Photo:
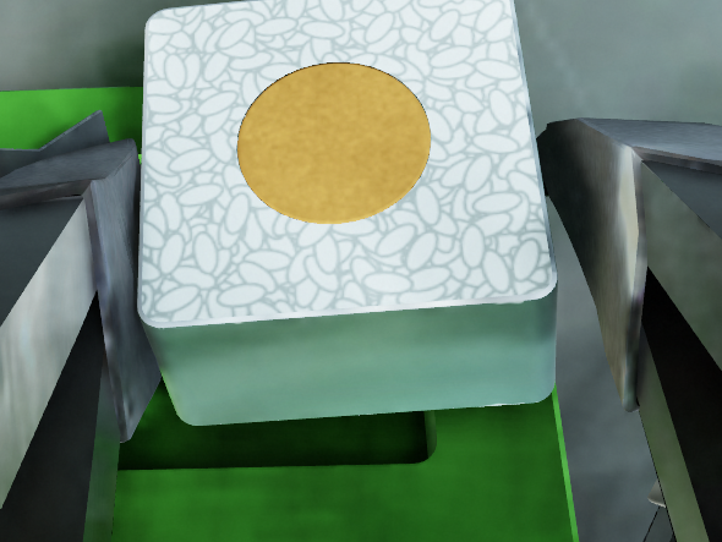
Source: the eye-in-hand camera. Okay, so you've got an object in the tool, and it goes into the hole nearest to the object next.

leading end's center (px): (352, 252)
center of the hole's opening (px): (242, 298)
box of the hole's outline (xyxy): [51, 145, 439, 471]
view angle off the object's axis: 30°
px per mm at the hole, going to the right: 9.4
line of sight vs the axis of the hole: 29°
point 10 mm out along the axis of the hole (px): (237, 249)
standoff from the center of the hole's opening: 4.2 mm
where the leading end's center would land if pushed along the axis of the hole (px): (352, 273)
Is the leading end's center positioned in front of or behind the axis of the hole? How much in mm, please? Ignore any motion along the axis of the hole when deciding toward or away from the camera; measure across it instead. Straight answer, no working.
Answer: behind, 2.7 mm
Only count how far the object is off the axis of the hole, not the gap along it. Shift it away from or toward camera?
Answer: Toward
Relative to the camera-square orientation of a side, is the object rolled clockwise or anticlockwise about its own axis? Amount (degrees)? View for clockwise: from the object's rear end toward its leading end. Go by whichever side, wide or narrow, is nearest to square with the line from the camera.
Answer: clockwise, 5°
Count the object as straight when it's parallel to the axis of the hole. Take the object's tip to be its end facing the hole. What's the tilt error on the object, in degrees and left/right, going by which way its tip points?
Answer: 5° right
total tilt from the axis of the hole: 5°
